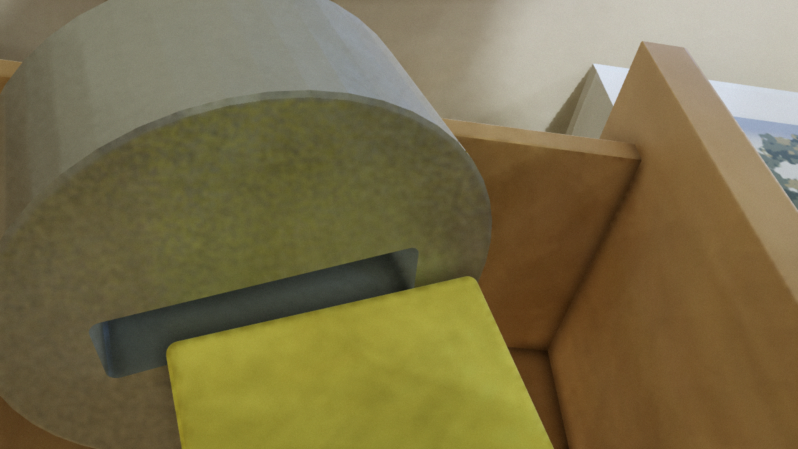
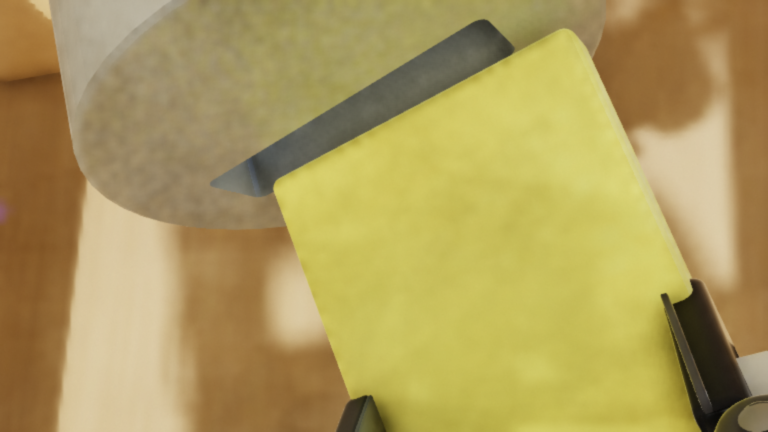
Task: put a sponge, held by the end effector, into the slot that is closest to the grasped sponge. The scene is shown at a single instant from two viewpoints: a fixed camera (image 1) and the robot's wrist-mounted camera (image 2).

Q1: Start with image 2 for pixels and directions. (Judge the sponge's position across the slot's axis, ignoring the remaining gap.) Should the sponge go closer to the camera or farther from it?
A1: Farther

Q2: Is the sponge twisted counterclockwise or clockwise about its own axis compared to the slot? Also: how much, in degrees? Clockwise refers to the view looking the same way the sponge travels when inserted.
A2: clockwise, 2°

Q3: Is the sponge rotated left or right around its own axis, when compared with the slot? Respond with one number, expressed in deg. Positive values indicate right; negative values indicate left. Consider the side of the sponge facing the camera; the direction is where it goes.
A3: 2

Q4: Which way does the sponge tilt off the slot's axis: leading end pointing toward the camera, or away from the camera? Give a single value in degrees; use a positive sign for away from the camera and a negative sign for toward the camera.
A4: -12

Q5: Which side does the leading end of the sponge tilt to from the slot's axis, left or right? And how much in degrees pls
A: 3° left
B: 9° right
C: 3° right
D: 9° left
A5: A

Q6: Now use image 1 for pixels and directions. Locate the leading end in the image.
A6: (327, 321)

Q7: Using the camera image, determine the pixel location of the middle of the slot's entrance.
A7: (268, 310)

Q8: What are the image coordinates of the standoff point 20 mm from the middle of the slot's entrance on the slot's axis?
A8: (293, 382)

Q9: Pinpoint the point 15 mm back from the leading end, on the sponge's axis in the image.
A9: (346, 380)

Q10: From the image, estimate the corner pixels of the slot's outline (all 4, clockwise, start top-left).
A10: (86, 326), (419, 244), (412, 298), (108, 380)

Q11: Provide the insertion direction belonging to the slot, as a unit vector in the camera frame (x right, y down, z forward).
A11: [-0.38, -0.66, 0.65]

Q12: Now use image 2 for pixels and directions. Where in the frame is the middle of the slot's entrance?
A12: (354, 121)

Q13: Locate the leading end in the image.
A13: (418, 113)

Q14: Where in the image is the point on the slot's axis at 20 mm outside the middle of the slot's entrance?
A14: (381, 203)

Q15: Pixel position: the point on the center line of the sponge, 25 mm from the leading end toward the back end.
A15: (463, 221)

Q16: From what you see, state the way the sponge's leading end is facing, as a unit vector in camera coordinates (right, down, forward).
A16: [-0.37, -0.92, 0.13]

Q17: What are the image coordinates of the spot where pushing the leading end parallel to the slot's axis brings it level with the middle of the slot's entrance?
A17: (413, 98)

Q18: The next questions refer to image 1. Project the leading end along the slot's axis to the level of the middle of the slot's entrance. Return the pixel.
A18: (322, 309)
